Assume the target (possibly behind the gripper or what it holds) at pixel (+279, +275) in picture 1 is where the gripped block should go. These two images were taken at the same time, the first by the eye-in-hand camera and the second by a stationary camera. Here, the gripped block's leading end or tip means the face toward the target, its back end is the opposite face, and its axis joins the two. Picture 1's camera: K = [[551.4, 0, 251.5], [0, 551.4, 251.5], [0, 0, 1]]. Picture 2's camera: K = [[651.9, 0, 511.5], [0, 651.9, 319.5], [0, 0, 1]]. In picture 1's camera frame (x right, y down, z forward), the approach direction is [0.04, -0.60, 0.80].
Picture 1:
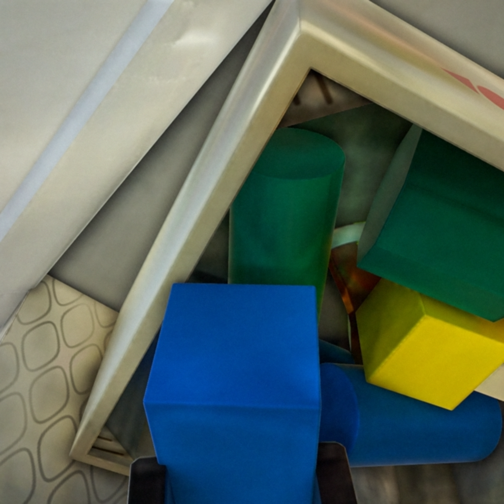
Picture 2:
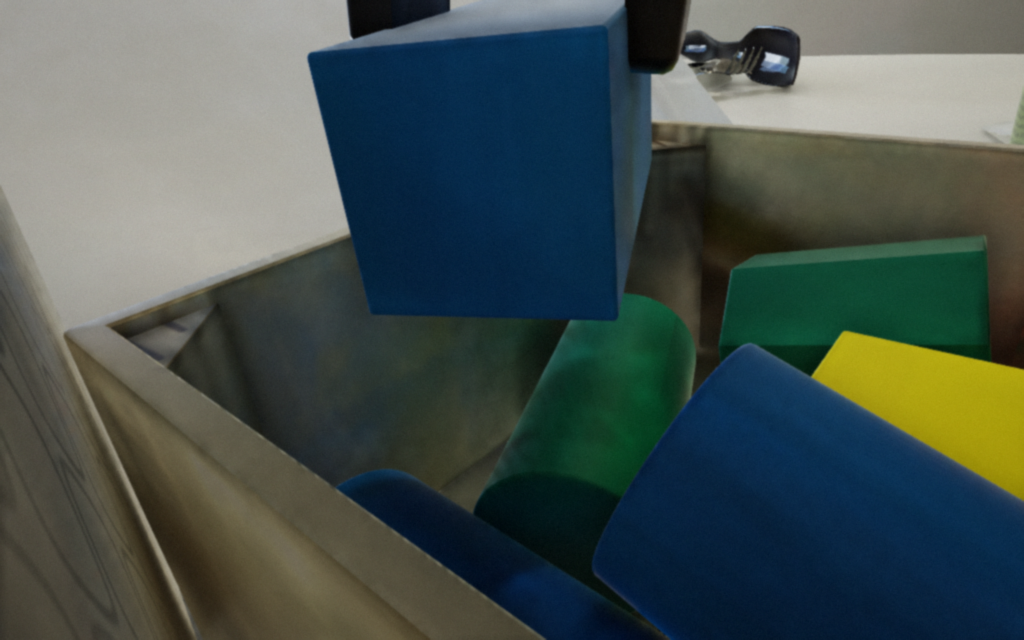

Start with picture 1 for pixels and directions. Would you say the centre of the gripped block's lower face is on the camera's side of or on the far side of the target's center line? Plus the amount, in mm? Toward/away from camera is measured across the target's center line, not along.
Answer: Far side, 7 mm
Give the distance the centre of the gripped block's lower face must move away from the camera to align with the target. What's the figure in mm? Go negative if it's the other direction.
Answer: -7
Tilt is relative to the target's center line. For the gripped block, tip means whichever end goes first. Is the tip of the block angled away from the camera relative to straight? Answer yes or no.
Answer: no
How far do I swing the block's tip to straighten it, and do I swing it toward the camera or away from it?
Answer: 2.1°, away from the camera
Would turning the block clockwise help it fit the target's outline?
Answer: Yes.
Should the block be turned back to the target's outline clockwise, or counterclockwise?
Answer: clockwise
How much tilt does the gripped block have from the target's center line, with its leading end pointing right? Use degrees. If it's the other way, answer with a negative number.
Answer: 0.8
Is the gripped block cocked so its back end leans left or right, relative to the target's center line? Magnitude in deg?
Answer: Left, 0.8 deg
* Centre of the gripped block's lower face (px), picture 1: (247, 375)
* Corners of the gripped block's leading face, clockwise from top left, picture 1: (172, 281), (316, 284), (305, 446), (197, 442)
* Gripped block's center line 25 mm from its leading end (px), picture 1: (240, 476)
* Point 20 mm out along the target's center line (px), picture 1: (279, 329)
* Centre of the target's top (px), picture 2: (600, 363)
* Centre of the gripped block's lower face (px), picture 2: (540, 222)
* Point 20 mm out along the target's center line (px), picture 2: (597, 257)
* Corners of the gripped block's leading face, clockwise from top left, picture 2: (497, 167), (652, 161), (618, 323), (368, 316)
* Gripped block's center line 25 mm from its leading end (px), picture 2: (523, 42)
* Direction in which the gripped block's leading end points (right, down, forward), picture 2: [0.11, 0.87, 0.48]
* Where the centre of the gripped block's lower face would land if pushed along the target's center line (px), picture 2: (551, 382)
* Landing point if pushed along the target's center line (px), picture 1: (252, 294)
